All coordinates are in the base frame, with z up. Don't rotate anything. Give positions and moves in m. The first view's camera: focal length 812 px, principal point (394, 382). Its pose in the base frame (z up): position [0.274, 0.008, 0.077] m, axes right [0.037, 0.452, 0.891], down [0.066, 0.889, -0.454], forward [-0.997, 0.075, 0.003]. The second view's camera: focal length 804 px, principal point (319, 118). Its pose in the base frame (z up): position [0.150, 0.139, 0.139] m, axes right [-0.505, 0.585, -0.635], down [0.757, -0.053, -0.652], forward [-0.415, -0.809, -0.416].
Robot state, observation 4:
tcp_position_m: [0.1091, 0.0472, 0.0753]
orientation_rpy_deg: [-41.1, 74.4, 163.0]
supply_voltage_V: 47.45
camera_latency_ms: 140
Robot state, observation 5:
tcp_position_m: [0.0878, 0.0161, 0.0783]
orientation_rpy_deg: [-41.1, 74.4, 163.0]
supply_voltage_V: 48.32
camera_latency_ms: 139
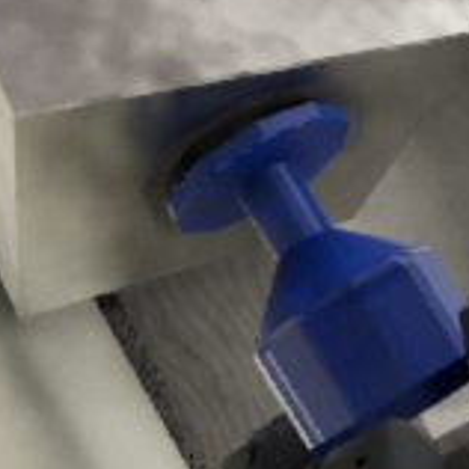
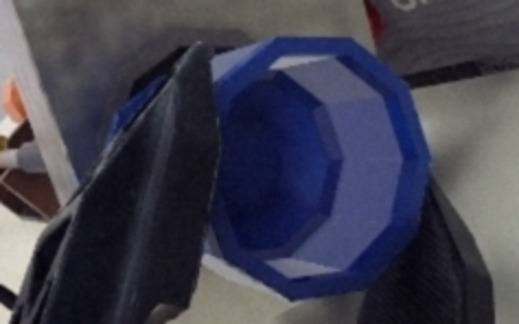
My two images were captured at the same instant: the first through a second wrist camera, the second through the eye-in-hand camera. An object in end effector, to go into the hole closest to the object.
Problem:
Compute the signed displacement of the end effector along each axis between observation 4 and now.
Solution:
[-0.0213, -0.0311, 0.0030]
